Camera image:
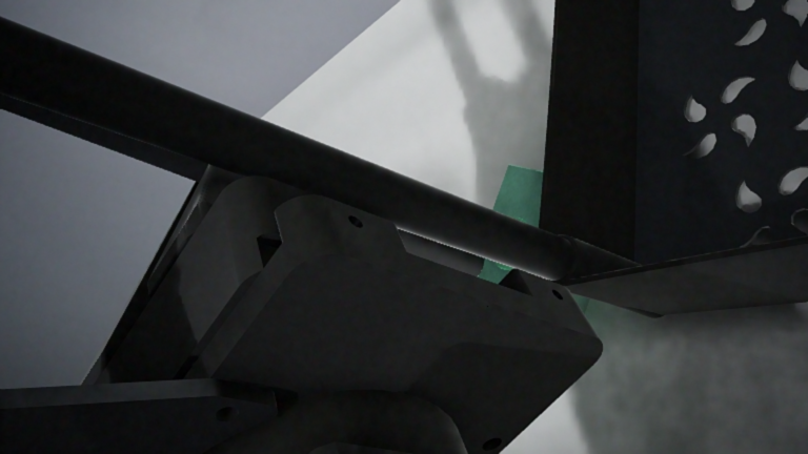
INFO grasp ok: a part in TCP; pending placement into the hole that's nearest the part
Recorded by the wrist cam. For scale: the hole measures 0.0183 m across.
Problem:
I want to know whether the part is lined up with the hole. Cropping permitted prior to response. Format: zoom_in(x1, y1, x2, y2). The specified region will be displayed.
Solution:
zoom_in(370, 130, 600, 360)
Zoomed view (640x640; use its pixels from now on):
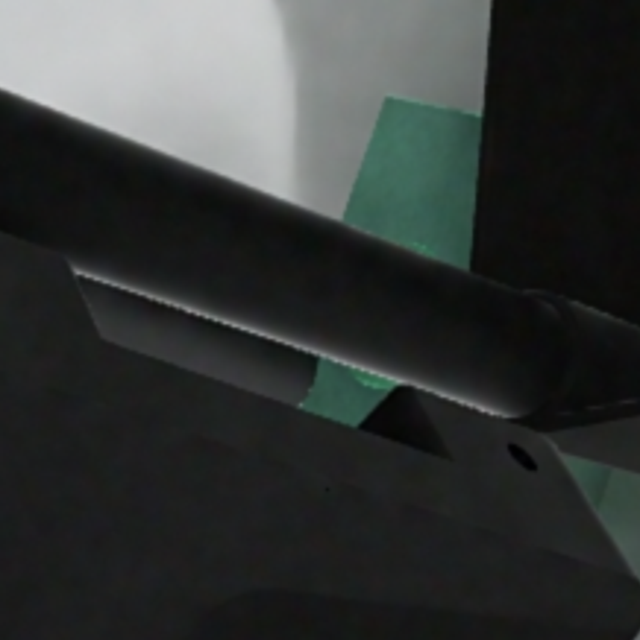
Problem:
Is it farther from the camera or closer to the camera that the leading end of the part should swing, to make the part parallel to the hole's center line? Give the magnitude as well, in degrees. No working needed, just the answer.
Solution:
2 degrees farther
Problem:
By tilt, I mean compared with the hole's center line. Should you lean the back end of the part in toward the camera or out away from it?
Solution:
toward
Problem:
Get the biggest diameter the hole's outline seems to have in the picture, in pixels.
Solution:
150
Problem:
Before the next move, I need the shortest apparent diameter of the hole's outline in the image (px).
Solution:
104
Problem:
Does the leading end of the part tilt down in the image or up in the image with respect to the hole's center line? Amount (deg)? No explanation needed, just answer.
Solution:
2 degrees down
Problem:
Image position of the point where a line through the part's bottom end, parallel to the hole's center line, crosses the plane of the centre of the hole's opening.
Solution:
[364, 397]
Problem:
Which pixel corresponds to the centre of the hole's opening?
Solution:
[393, 315]
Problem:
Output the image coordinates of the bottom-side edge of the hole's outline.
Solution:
[368, 386]
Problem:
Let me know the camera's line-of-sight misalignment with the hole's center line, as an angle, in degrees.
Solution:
47
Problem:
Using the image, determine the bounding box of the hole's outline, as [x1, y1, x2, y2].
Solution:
[339, 243, 449, 387]
